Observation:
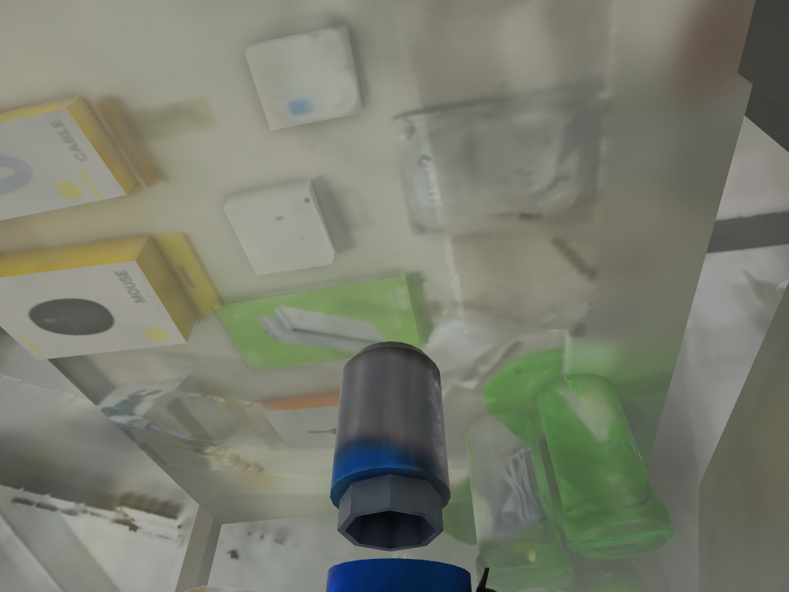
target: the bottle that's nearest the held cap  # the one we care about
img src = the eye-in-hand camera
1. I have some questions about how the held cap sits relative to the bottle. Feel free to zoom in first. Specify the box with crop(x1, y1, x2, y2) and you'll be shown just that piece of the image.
crop(270, 342, 520, 592)
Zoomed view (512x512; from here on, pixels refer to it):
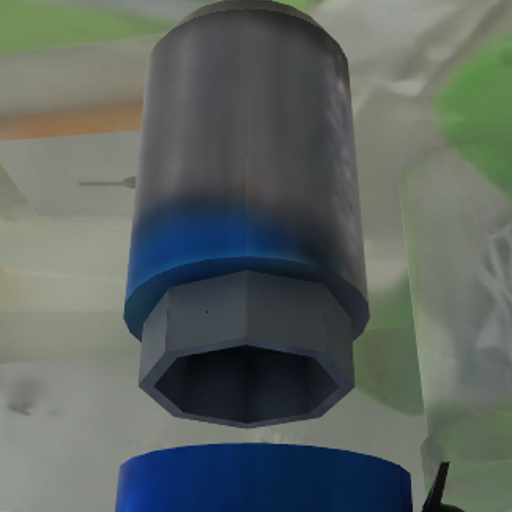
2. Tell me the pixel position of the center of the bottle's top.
(246, 387)
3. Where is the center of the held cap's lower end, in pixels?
(264, 477)
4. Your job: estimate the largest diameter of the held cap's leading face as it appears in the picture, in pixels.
293
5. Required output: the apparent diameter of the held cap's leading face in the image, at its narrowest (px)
63
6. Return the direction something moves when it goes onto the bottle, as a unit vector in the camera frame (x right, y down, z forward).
[0.00, -0.68, 0.73]
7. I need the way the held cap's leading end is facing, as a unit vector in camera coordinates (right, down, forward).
[0.02, -0.77, 0.64]
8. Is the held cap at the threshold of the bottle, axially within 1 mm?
No
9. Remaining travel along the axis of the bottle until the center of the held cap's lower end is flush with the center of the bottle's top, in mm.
8.7 mm
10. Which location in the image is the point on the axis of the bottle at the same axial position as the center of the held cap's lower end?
(245, 486)
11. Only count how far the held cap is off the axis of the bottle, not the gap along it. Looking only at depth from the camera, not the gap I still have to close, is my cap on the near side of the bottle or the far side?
It's on the near side.
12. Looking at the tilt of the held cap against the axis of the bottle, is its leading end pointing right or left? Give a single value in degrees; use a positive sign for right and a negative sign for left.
1
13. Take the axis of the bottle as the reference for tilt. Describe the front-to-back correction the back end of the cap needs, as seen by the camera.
Leaning toward the camera
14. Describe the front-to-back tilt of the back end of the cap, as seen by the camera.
Leaning away from the camera
